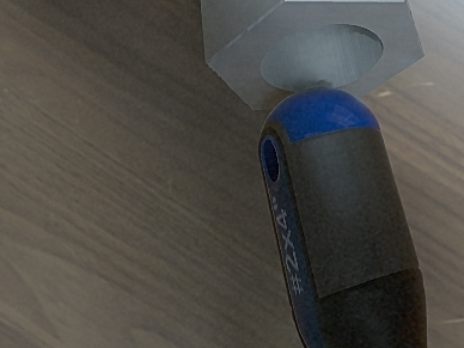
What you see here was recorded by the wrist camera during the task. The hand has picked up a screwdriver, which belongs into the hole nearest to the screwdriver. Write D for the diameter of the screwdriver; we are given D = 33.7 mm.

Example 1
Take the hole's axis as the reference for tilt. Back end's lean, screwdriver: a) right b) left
a
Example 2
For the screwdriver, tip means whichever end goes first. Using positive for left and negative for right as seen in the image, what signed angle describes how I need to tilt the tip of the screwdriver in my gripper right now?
-3.3°
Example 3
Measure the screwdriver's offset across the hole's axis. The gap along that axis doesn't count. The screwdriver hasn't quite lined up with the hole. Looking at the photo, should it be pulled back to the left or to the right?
It should be pulled back to the right.
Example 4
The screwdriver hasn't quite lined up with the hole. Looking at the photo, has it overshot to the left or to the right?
It has overshot to the left.
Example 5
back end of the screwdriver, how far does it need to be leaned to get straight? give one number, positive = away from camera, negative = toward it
-10.0°
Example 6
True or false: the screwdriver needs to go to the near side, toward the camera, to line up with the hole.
False
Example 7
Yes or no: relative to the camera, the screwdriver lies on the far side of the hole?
No
